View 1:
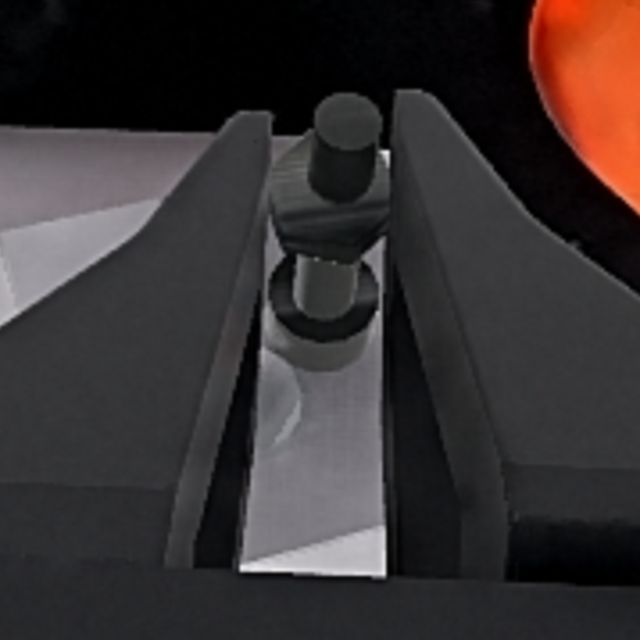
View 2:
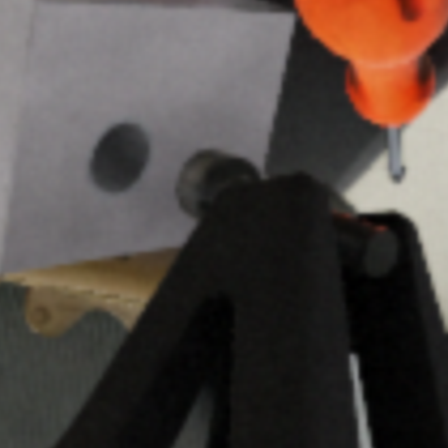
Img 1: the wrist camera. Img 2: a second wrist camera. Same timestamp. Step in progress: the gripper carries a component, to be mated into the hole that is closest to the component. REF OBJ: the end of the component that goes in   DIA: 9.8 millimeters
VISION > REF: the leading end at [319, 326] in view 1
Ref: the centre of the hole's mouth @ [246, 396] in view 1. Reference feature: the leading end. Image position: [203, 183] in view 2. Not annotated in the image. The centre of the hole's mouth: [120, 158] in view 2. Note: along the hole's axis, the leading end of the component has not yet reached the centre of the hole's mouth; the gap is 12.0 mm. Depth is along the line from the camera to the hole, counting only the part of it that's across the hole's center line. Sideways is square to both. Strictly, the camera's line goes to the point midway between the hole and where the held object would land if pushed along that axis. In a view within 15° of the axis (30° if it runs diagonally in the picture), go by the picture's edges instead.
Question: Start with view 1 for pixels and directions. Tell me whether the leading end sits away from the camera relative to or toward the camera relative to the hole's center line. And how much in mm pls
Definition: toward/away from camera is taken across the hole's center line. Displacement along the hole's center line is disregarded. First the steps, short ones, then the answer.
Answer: View 1: leading end at [319, 326], hole at [246, 396]
View 2: leading end at [203, 183], hole at [120, 158]
Let g be the gap along the axis, d the offset away from view 1's camera, and s the offset to the right in view 1
s ≈ 2.6 mm
In view 1 it looks 8.2 mm out along the axis: 0.45 g + 0.89 d - 0.01 s = 8.2
In view 2 it looks 11.1 mm out along the axis: 0.71 g + 0.28 d + 0.64 s = 11.1
Solving: g = 12.0 mm, d = 3.2 mm
Answer: Away, 3.2 mm
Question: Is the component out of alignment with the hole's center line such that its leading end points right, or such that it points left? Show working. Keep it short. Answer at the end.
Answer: Leading end at [319, 326]
30 mm back along its center line: [344, 139]
If it were straight, that would be at [413, 162]
The difference has a component of 71.6 px left
At about 12.79 px/mm, that's 71.6 / 12.79 = 5.6 mm
Its back end leans asin(5.6 / 30) = 11° that way, so its leading end points right
Answer: Right
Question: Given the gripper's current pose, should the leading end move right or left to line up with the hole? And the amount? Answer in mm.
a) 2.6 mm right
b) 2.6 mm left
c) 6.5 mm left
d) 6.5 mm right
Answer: b
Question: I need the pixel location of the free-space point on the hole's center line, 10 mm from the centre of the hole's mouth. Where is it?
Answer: [272, 350]
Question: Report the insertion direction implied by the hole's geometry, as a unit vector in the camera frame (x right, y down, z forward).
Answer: [-0.26, 0.60, 0.75]
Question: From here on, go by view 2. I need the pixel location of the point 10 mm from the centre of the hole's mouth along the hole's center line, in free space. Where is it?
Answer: [170, 182]
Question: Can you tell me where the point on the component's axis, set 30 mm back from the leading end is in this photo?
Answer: [364, 246]
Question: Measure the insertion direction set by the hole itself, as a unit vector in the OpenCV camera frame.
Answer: [-0.72, -0.36, 0.60]
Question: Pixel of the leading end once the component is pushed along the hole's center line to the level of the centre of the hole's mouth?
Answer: [143, 154]
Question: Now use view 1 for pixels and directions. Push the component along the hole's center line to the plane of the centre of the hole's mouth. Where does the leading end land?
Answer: [286, 382]
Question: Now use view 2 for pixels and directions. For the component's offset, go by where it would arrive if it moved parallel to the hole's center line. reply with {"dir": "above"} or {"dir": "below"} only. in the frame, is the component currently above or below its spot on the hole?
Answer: {"dir": "above"}
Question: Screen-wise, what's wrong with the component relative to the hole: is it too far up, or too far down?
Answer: It's too far up on the screen.
